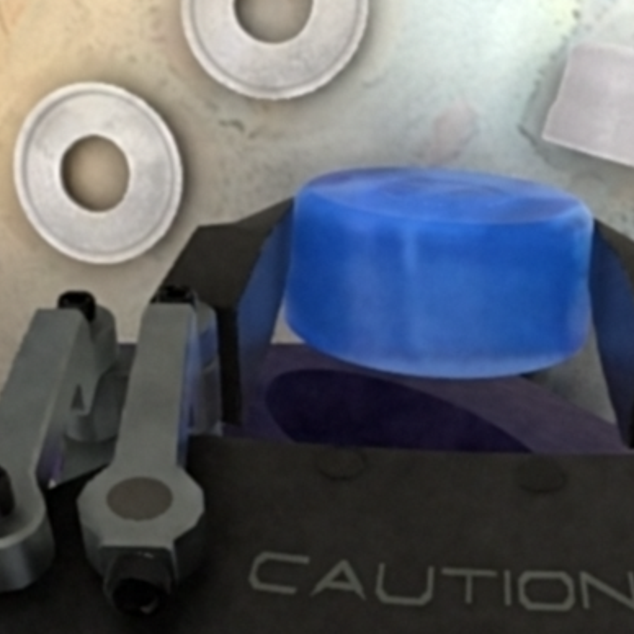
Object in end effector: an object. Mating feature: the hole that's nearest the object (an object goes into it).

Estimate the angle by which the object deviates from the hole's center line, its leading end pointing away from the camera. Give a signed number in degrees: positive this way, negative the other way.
7
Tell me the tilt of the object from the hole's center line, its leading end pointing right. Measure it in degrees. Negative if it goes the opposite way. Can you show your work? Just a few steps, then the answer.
Leading end at (435, 319)
20 mm back along its center line: (443, 218)
If it were straight, that would be at (472, 223)
The difference has a component of 28.4 px left
At about 5.33 px/mm, that's 28.4 / 5.33 = 5.3 mm
Its tail end leans asin(5.3 / 20) = 15° that way, so its leading end points right
Final answer: 15
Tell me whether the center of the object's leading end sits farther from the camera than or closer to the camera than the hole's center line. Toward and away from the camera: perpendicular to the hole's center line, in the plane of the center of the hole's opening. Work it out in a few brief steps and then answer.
Leading end at (435, 319), hole at (413, 437)
Gap along the axis ≈ 23.6 mm
Pushed straight in, it lands at (394, 426)
Its miss has a component of 3.7 px farther from the camera
Scale that way ≈ 1.78 px/mm
Offset = 3.7 / 1.78 = 2.1 mm
Final answer: farther
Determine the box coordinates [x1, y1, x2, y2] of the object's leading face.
[282, 275, 586, 379]
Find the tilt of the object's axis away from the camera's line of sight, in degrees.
71 degrees
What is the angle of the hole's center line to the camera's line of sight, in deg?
69 degrees
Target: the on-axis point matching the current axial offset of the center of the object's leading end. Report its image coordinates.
(455, 329)
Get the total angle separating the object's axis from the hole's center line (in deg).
17 degrees
